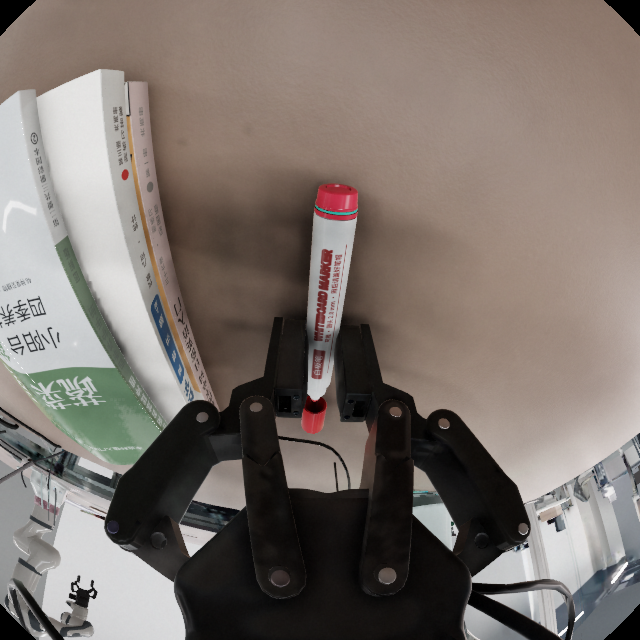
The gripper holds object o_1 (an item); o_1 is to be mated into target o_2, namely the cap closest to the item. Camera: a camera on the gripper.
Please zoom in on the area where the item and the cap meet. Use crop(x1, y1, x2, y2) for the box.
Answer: crop(270, 350, 370, 450)
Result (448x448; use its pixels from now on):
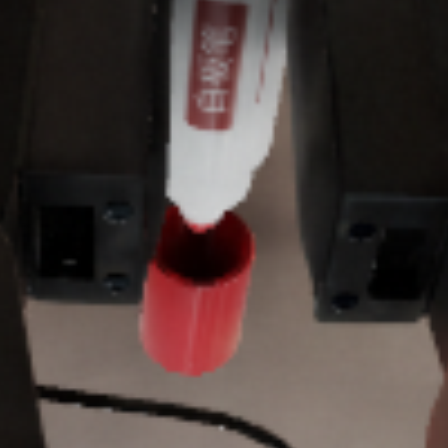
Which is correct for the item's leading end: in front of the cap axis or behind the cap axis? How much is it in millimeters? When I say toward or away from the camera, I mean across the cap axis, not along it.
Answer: in front, 0.6 mm
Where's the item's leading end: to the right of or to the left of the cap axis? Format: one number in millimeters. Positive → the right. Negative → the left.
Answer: -0.4
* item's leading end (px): (199, 228)
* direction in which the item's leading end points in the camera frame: [-0.08, 0.74, 0.67]
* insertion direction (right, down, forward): [-0.07, 0.75, 0.65]
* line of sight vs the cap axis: 32.9 degrees
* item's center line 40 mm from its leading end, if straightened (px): (218, 54)
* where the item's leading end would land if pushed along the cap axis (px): (197, 246)
